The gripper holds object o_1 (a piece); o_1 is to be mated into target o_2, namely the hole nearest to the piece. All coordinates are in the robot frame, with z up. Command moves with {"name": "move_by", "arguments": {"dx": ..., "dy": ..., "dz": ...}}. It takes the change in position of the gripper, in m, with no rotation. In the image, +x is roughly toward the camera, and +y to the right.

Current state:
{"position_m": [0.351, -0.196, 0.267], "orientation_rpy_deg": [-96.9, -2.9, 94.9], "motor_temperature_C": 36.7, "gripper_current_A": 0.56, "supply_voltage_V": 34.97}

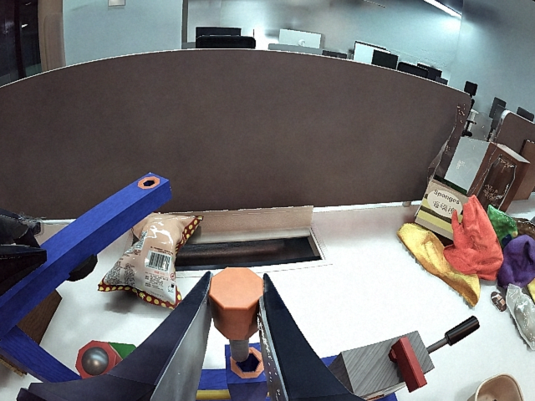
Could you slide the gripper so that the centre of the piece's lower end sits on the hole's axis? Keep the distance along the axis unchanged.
{"name": "move_by", "arguments": {"dx": 0.001, "dy": 0.005, "dz": 0.000}}
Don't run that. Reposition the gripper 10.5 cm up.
{"name": "move_by", "arguments": {"dx": 0.000, "dy": 0.000, "dz": 0.105}}
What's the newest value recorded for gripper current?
0.56 A
